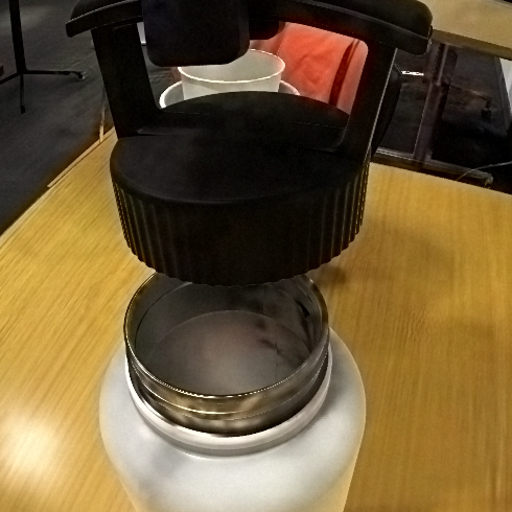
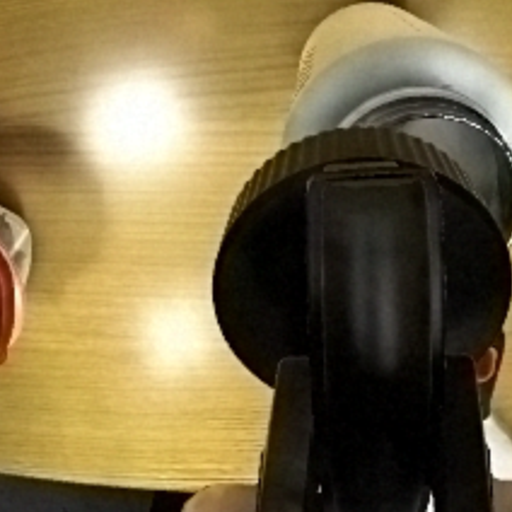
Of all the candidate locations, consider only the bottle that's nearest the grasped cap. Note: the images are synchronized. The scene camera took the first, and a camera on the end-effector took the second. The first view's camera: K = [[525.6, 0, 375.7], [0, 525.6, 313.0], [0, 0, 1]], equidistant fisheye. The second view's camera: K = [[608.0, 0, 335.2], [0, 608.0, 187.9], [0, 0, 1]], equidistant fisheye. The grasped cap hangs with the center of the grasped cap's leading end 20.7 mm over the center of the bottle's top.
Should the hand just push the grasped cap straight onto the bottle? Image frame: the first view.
No. Tilt the grasped cap's rear end 2.6° right, pivoting on its leading end. Move the grasped cap 6.0 mm left and 20.1 mm closer to the camera. Then guide it straight on.
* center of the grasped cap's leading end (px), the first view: (242, 209)
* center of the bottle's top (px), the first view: (224, 313)
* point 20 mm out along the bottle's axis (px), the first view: (221, 257)
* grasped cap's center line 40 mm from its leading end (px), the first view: (237, 73)
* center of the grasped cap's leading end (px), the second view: (359, 253)
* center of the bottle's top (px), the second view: (428, 211)
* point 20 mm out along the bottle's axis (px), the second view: (440, 242)
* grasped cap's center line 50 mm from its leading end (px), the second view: (373, 388)
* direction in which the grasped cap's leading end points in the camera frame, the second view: [-0.02, -0.40, 0.91]
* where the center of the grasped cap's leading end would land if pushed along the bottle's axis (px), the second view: (355, 220)
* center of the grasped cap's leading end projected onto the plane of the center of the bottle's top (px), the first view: (243, 265)

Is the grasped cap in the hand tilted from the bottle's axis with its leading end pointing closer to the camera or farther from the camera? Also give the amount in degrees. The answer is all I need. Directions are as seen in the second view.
closer, 2.8°

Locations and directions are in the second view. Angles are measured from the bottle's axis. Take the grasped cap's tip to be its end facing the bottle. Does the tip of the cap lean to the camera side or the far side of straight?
It leans to the camera side, by 2.8°.
